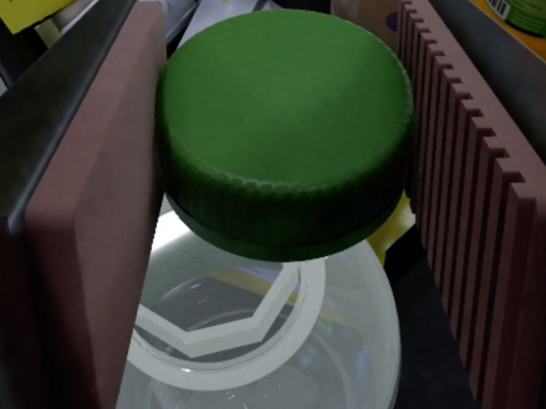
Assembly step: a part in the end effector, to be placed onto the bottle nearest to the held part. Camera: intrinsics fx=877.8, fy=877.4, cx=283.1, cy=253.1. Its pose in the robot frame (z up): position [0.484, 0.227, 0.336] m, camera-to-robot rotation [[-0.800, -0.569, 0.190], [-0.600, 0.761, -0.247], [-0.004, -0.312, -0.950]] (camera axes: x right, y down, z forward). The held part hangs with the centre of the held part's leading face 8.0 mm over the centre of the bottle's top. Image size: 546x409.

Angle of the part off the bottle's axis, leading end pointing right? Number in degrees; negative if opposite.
-3
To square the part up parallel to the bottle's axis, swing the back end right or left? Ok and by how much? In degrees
left, 3 degrees
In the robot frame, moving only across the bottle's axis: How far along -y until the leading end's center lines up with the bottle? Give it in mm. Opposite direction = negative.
-12.7
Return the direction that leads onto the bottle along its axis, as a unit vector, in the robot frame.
[0.00, 0.00, -1.00]
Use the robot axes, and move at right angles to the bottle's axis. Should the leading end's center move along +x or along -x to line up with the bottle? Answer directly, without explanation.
+x
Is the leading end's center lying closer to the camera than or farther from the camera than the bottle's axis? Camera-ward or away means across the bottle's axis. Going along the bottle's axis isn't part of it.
farther
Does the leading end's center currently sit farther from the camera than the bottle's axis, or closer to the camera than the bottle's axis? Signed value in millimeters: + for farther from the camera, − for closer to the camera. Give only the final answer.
6.9
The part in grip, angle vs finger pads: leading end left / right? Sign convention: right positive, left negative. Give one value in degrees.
0
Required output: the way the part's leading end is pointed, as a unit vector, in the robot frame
[-0.18, 0.24, -0.95]
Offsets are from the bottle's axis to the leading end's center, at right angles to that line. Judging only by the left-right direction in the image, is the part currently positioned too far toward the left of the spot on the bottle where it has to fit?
No
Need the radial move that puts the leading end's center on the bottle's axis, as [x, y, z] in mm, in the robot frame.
[3.0, 12.7, 0.0]
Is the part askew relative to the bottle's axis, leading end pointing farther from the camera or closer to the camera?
closer
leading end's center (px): (283, 161)
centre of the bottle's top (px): (202, 250)
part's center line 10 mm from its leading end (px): (283, 100)
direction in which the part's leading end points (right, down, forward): [0.00, 0.58, 0.81]
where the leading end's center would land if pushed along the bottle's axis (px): (283, 187)
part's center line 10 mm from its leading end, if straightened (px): (283, 123)
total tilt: 17 degrees
